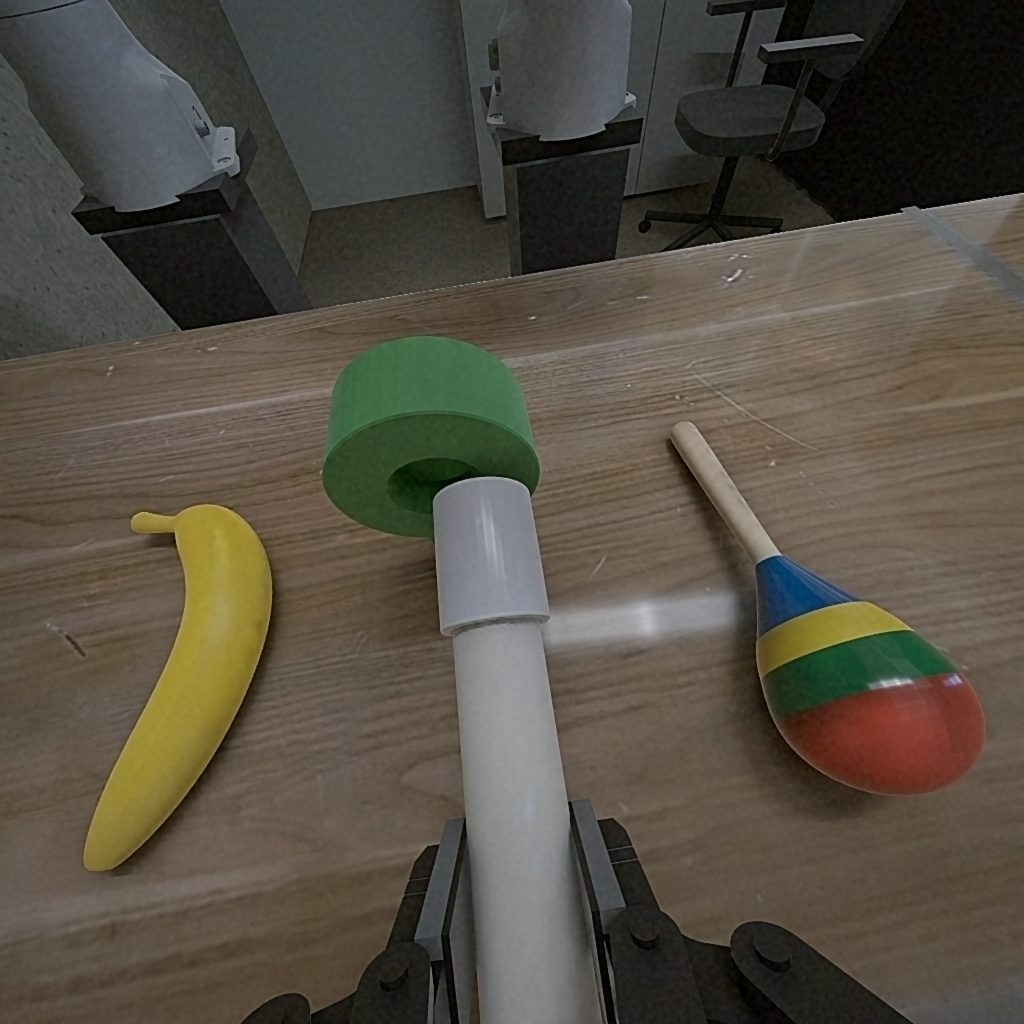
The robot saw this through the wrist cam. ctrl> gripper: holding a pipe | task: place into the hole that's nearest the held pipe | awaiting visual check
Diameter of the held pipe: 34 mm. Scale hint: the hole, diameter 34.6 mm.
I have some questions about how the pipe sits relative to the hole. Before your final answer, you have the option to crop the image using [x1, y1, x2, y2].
[140, 280, 760, 900]
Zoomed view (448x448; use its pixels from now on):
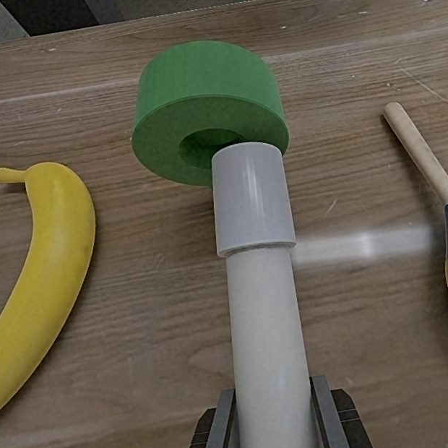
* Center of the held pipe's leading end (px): (246, 158)
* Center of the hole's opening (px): (214, 150)
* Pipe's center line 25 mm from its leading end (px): (252, 208)
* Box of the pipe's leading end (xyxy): [211, 141, 281, 172]
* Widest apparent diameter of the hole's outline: 72 px
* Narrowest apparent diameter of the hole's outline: 40 px
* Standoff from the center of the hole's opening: 7 mm
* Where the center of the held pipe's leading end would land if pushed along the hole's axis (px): (245, 147)

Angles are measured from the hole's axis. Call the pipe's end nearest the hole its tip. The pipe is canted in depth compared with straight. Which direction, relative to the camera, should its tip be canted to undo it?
Away from the camera
